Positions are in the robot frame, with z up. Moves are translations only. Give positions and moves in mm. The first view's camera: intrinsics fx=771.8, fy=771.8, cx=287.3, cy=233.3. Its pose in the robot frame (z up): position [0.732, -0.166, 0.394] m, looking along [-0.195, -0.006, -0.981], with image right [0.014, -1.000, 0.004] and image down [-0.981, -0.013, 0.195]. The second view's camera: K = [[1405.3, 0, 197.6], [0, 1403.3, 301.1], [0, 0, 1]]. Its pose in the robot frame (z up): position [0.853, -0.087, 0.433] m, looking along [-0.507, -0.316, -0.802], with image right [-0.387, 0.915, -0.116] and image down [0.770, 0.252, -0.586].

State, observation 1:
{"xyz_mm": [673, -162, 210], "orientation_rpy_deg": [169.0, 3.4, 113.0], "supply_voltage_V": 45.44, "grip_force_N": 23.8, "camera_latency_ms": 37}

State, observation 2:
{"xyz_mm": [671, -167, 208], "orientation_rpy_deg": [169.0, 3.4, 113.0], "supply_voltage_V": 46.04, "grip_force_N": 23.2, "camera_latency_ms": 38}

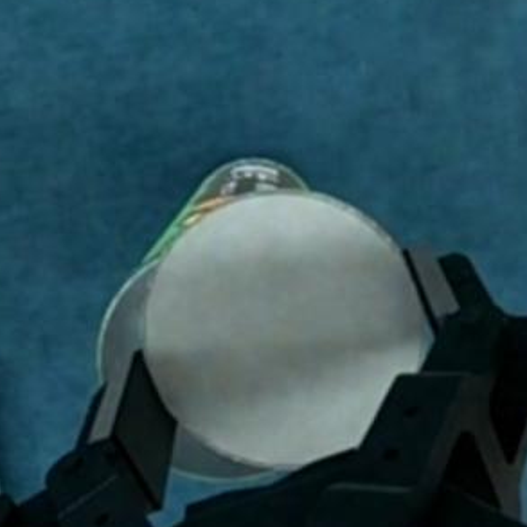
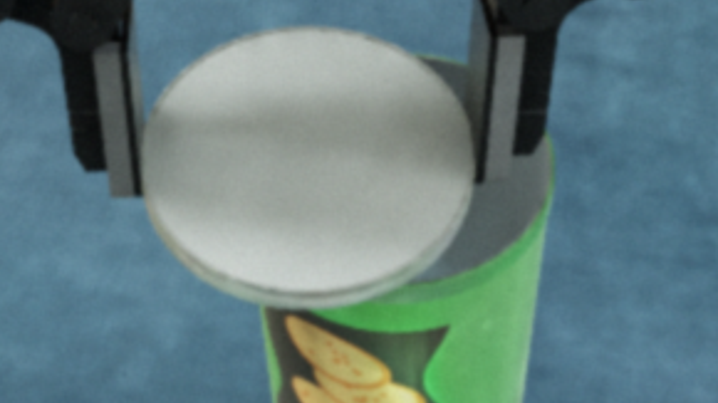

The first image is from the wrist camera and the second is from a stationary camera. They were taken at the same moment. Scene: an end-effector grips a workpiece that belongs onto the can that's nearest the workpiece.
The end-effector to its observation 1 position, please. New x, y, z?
[673, -162, 210]

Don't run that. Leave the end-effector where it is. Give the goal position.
[671, -167, 208]

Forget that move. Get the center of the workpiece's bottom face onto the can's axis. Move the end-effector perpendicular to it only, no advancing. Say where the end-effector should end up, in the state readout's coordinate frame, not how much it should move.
[658, -151, 208]

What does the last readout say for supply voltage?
46.04 V
